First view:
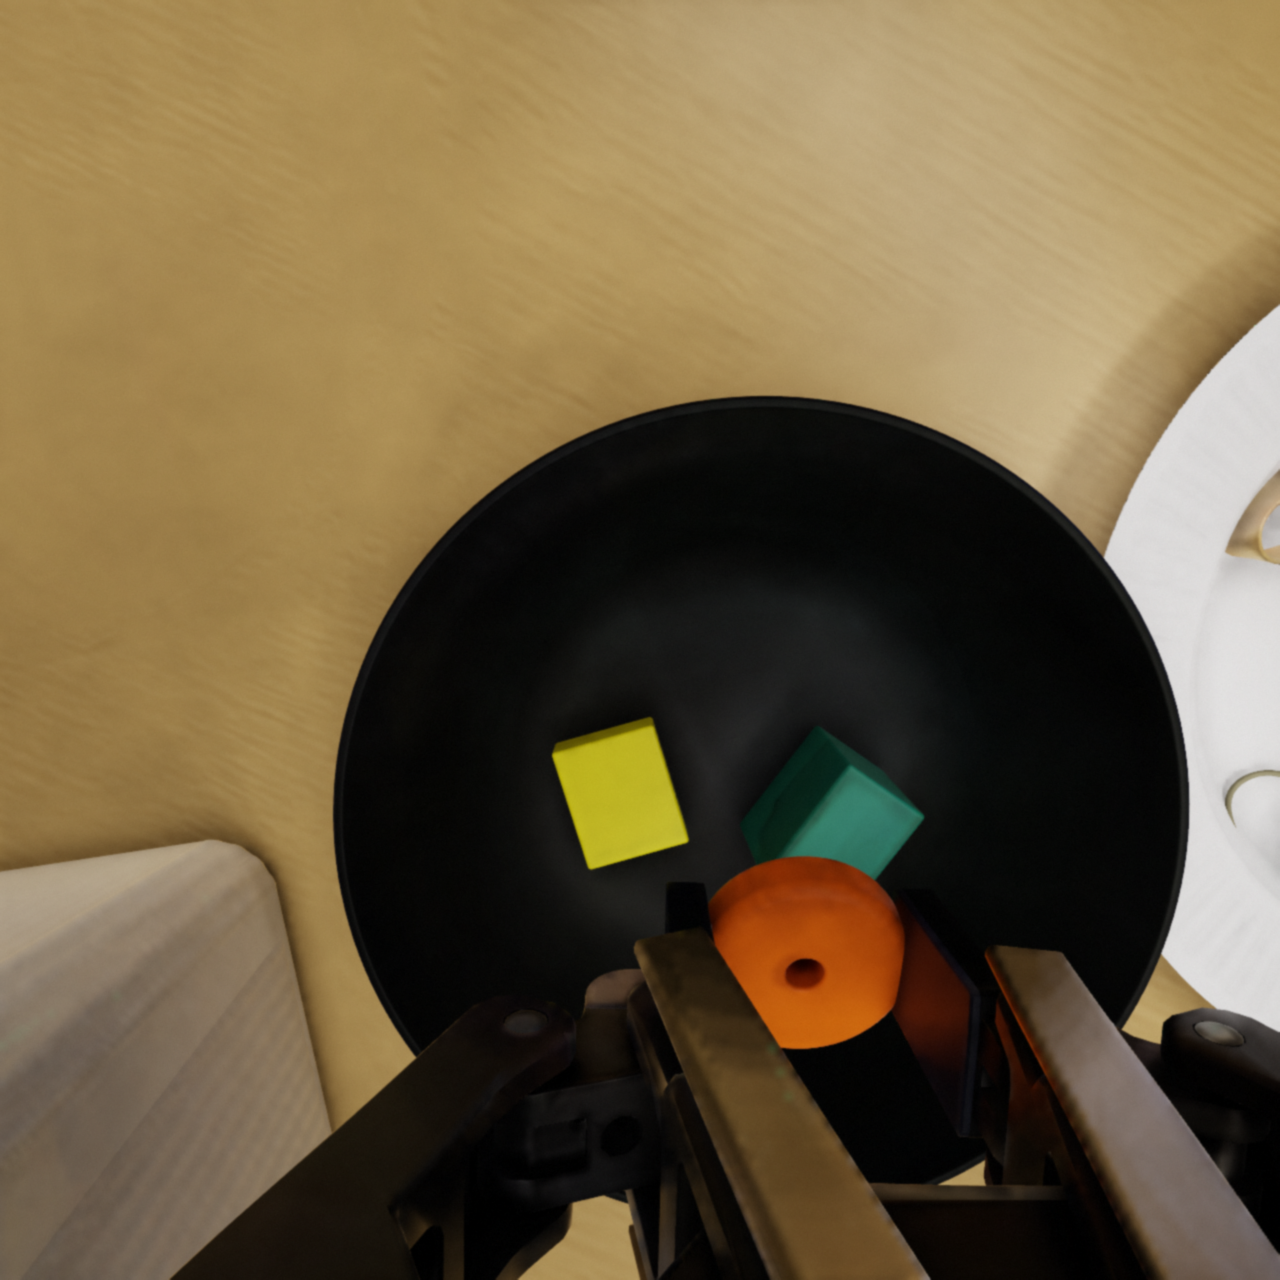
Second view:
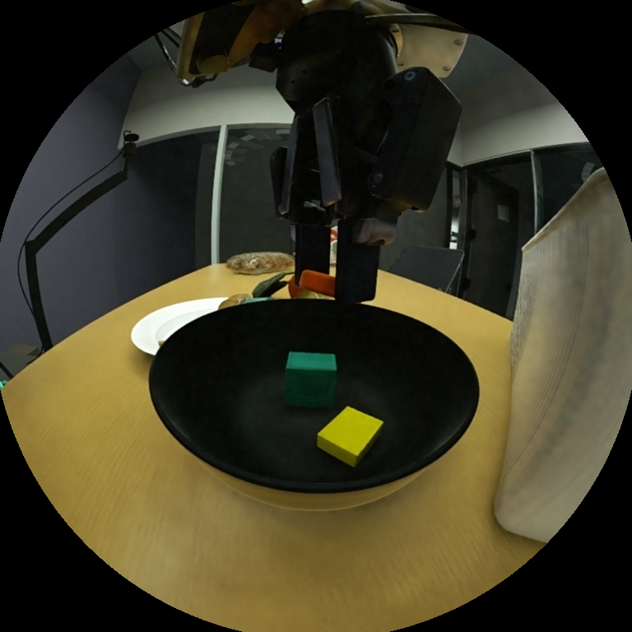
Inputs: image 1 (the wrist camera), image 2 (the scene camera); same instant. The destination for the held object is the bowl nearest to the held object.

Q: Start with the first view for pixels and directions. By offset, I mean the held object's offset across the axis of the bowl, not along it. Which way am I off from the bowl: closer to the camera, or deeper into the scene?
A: Deeper into the scene.
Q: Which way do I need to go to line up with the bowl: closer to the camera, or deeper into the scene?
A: Closer to the camera.
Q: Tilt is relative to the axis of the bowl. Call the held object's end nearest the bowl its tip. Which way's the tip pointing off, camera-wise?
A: Toward the camera.
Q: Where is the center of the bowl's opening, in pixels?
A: (757, 834)
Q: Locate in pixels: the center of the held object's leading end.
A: (796, 934)
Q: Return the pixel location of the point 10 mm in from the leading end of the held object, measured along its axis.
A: (805, 975)
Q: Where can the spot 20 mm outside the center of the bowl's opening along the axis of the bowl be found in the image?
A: (769, 871)
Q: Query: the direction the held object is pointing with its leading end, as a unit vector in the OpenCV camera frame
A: [0.01, -0.40, 0.92]
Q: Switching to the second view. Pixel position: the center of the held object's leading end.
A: (330, 295)
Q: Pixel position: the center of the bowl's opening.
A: (316, 337)
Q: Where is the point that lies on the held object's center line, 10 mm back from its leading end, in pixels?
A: (335, 278)
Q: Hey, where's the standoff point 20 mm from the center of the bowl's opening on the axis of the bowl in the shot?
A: (318, 301)
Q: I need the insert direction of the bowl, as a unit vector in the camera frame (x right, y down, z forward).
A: [-0.04, 0.95, 0.32]
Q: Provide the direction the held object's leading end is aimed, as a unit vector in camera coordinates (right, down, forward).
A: [-0.27, 0.95, 0.15]
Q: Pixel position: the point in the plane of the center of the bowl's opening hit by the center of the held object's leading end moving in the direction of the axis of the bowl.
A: (327, 330)
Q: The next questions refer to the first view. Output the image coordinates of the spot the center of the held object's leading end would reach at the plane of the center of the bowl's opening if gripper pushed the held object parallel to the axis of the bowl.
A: (781, 889)
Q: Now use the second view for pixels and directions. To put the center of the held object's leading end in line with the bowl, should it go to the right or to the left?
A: Left
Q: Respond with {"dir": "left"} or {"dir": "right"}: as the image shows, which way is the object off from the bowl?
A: {"dir": "right"}
